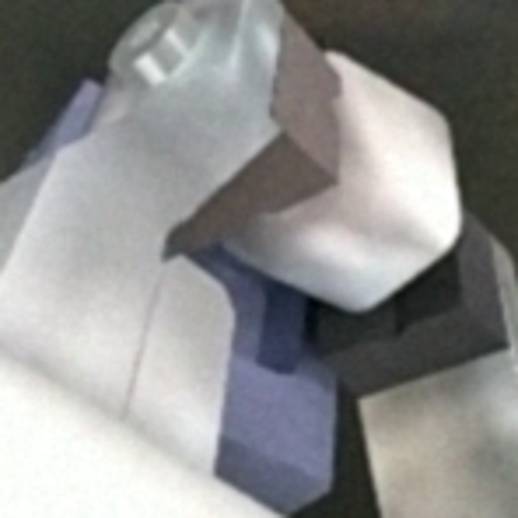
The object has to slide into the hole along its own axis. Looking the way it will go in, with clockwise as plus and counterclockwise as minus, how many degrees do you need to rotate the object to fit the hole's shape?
+3.0°
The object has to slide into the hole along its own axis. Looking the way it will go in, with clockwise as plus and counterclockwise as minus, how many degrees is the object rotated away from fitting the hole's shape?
-3.0°
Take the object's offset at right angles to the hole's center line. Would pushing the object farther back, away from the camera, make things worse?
No
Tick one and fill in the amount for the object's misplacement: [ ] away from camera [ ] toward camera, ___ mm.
Toward camera, 2 mm
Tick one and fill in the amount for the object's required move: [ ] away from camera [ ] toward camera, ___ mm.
Away from camera, 2 mm
